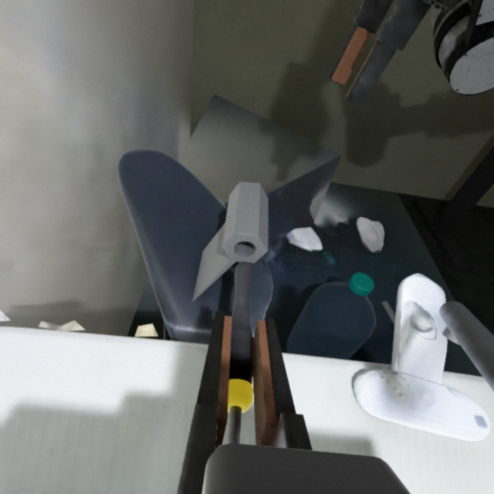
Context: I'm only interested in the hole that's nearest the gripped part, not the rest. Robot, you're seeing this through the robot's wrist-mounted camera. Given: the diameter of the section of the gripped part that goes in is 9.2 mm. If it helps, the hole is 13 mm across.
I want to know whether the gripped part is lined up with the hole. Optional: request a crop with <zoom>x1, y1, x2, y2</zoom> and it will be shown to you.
<zoom>200, 230, 310, 340</zoom>
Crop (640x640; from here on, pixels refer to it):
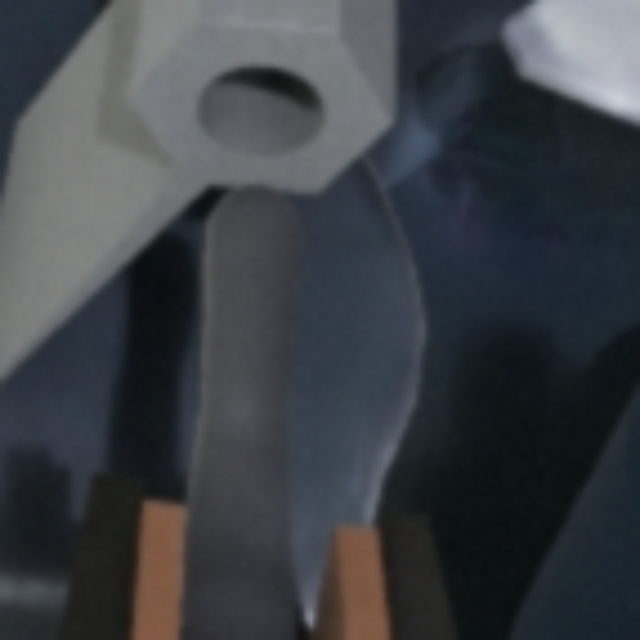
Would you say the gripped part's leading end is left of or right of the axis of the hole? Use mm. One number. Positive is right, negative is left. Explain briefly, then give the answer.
Leading end at (256, 203), hole at (261, 112)
Gap along the axis ≈ 12.1 mm
Pushed straight in, it lands at (263, 112)
Its miss has a component of 2.2 px right
Scale that way ≈ 9.87 px/mm
Offset = 2.2 / 9.87 = 0.2 mm
Answer: 0.2
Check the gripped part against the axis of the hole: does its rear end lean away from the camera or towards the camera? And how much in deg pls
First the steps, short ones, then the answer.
Leading end at (256, 203)
30 mm back along its center line: (242, 446)
If it were straight, that would be at (237, 473)
The difference has a component of 24.5 px towards the camera
At about 6.64 px/mm, that's 24.5 / 6.64 = 3.7 mm
Its rear end leans asin(3.7 / 30) = 7° that way, so its leading end points away from the camera
Answer: Towards, 7 degrees
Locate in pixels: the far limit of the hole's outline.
(257, 156)
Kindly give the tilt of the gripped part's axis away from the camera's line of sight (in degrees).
42 degrees
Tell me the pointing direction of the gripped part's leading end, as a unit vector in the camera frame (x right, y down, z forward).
[0.03, -0.62, 0.78]
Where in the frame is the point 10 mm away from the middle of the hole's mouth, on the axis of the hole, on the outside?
(255, 186)
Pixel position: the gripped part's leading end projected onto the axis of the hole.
(254, 203)
